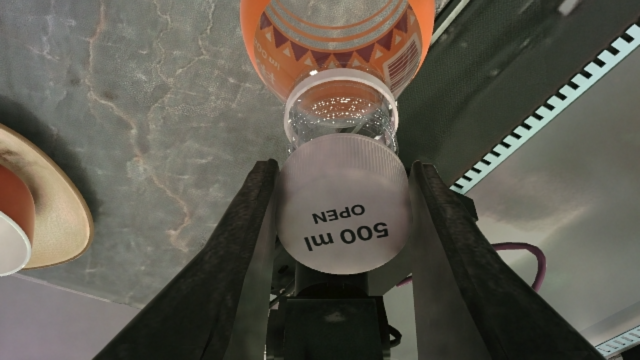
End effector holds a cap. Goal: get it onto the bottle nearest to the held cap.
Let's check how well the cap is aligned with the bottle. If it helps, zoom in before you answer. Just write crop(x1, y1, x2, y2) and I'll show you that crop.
crop(220, 50, 440, 270)
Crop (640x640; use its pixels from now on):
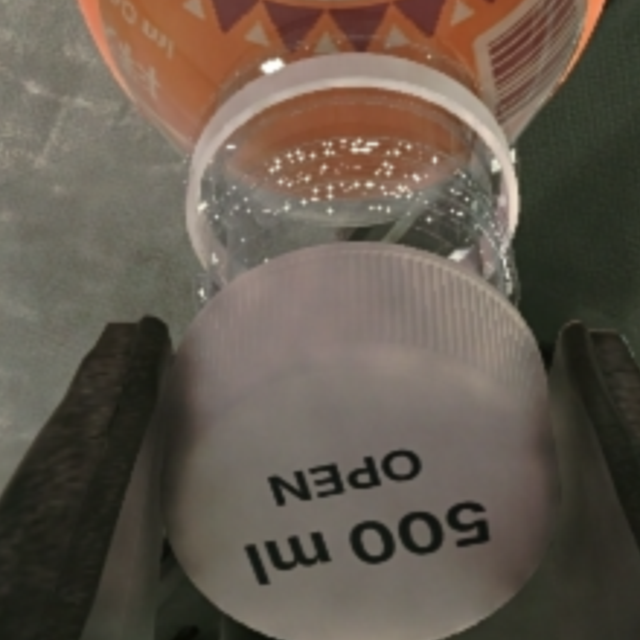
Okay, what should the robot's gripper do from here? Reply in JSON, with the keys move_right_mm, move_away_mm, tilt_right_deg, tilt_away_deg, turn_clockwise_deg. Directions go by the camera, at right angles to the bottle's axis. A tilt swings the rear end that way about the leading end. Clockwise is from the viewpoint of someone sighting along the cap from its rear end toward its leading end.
{"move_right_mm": -0.1, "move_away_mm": -1.6, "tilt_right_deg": 0, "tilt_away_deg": 11, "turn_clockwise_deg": 0}
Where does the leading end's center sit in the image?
x=356, y=404
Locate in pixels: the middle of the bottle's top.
x=352, y=318
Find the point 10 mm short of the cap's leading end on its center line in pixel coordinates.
x=359, y=483
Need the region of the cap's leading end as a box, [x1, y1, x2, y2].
[169, 242, 546, 544]
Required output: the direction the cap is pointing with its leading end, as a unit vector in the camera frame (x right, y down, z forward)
[0.02, -0.58, 0.82]
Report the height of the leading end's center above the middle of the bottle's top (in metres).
0.008 m
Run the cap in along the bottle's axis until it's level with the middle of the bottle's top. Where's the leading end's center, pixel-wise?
x=354, y=332
